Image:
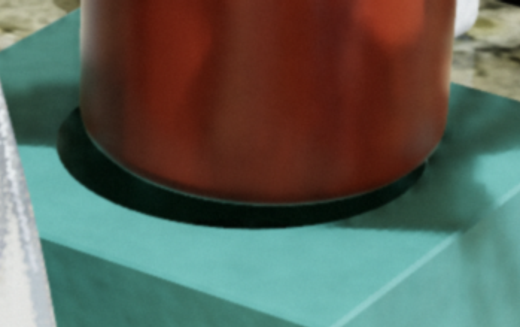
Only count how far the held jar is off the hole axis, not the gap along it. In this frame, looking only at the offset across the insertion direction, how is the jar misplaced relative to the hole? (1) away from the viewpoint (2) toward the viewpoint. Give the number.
1
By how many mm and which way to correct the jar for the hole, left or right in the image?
3.8 mm left
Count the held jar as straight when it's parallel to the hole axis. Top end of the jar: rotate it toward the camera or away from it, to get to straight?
Away
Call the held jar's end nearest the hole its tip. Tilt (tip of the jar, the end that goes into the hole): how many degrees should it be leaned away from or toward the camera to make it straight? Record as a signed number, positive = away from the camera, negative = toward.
-2°
